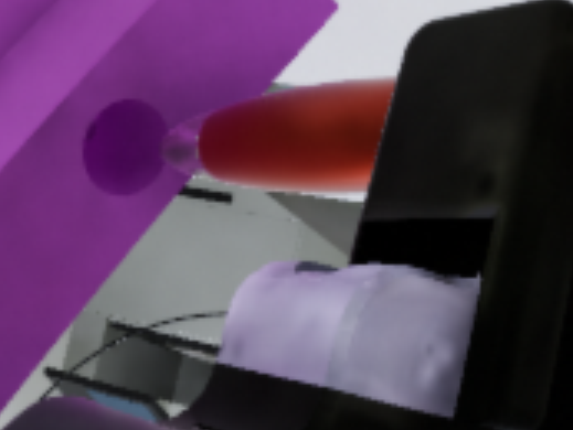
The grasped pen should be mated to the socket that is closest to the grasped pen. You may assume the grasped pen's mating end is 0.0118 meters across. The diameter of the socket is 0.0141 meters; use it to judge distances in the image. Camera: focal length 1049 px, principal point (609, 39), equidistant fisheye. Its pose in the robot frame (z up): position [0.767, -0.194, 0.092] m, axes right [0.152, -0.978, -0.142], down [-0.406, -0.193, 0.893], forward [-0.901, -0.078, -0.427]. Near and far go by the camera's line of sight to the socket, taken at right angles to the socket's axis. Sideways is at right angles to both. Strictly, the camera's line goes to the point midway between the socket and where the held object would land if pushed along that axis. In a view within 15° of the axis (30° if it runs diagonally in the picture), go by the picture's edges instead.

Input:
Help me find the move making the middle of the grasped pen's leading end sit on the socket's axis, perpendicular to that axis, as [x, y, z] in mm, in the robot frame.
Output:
[4.0, 4.0, 2.5]
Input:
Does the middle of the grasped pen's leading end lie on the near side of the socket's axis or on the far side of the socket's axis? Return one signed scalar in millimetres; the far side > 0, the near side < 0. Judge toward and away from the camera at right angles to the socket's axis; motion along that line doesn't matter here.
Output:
+6
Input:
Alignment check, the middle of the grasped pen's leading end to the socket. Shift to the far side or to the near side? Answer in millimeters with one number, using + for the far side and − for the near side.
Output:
-6
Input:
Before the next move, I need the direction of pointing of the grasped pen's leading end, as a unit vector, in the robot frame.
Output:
[-0.67, 0.74, -0.03]
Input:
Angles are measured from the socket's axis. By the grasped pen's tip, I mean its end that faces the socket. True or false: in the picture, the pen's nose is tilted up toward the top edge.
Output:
False
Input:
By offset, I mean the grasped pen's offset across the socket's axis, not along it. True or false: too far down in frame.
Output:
False
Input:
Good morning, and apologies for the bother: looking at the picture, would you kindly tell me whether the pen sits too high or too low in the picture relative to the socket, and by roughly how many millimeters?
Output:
Too high, by 3 mm
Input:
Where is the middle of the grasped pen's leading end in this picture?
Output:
(169, 149)
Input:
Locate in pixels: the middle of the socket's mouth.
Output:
(126, 147)
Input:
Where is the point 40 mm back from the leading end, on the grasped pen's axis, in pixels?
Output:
(350, 138)
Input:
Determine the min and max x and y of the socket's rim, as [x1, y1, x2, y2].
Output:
[82, 99, 168, 195]
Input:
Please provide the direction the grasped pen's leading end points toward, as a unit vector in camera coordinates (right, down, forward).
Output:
[-0.82, 0.11, 0.56]
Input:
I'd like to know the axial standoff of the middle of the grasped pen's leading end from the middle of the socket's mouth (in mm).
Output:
2 mm
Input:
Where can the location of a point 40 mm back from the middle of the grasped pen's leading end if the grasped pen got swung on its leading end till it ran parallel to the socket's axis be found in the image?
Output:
(340, 228)
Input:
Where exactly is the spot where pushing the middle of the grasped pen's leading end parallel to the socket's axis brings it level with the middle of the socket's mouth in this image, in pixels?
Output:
(163, 146)
